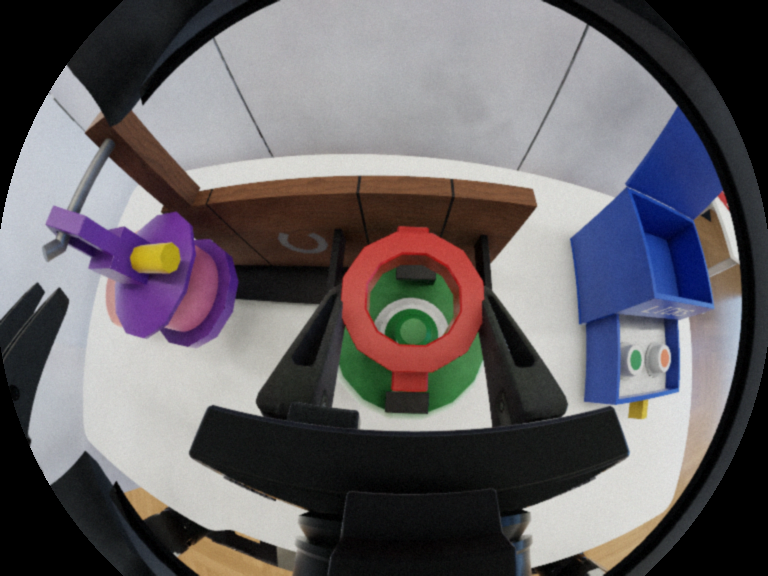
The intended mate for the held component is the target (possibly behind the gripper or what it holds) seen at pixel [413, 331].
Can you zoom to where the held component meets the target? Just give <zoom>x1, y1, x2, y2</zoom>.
<zoom>280, 190, 570, 480</zoom>
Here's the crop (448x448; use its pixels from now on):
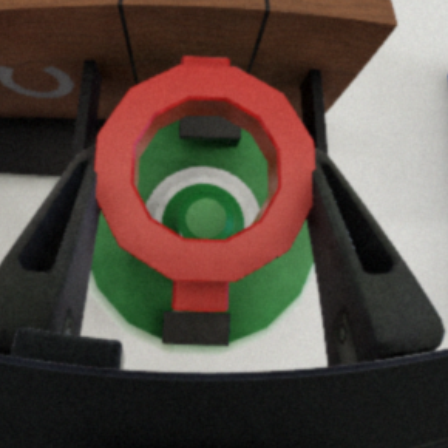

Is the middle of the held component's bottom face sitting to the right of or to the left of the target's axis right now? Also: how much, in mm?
1.8 mm left

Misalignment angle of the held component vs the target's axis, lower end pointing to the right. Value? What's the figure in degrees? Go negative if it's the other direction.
0

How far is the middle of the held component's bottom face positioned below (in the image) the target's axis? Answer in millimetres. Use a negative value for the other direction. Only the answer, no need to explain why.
-10.1

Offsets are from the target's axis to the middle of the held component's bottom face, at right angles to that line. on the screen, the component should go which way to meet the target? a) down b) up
a

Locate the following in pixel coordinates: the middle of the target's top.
(206, 218)

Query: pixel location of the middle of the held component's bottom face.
(203, 177)

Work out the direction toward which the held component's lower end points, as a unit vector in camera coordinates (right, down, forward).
[0.03, 0.28, 0.96]

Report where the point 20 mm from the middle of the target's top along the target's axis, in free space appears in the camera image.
(210, 209)

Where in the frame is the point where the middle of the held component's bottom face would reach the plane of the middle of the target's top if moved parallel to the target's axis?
(200, 189)
